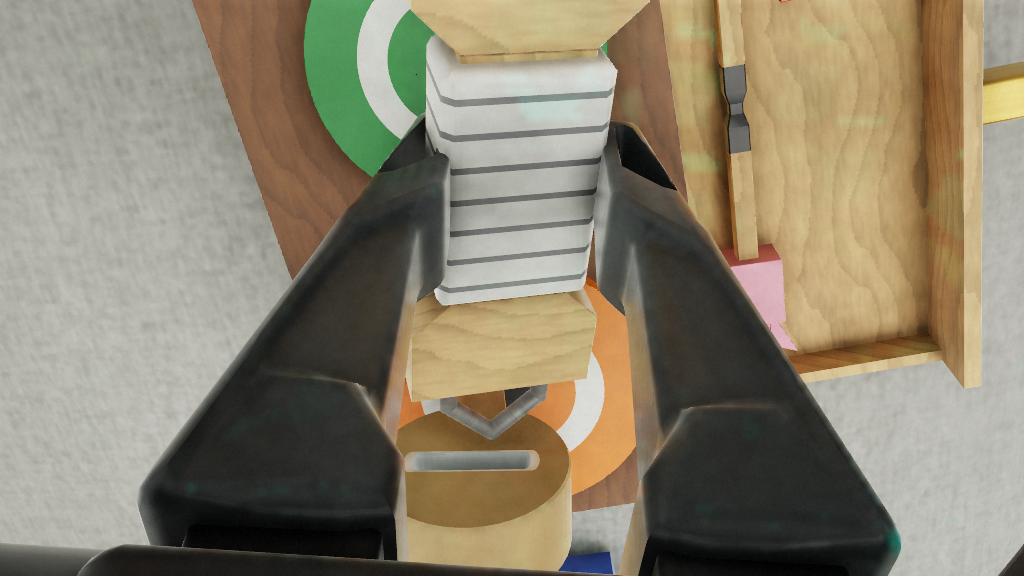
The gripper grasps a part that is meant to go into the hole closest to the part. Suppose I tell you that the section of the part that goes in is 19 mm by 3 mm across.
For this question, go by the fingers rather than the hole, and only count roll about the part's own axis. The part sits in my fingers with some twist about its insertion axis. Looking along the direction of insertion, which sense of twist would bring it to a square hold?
Clockwise
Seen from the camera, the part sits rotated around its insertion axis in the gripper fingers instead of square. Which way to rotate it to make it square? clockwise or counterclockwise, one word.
clockwise
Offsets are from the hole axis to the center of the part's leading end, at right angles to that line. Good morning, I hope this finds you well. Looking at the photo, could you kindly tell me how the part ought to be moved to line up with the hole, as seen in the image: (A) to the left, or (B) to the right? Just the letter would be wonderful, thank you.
A
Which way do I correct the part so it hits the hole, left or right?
left
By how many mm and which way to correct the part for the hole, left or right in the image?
4 mm left
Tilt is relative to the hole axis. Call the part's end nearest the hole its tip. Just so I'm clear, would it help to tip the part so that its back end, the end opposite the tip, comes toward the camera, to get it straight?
No
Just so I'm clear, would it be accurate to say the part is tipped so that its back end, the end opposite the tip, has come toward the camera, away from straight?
Yes
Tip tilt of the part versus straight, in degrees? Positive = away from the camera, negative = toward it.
+13°
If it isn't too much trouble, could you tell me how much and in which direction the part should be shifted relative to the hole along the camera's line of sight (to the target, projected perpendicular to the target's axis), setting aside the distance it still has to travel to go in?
4 mm toward the camera
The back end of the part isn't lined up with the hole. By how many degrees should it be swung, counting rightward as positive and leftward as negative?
-5°
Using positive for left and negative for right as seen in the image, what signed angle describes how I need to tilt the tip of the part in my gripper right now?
-5°
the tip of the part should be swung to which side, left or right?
right
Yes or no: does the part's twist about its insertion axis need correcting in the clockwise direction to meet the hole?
Yes
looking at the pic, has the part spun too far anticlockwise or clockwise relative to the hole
anticlockwise
